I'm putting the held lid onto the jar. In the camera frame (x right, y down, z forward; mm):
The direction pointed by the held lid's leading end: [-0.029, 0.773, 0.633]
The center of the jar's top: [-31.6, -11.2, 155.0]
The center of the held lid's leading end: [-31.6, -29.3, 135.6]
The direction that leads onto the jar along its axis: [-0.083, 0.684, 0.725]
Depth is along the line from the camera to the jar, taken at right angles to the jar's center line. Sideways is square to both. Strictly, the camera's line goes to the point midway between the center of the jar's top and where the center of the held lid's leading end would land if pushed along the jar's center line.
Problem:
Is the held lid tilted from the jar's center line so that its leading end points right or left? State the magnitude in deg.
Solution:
Right, 1°
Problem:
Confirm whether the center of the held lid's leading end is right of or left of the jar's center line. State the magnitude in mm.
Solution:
Left, 2.1 mm
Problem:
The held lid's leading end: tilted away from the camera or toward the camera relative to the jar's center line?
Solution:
Toward
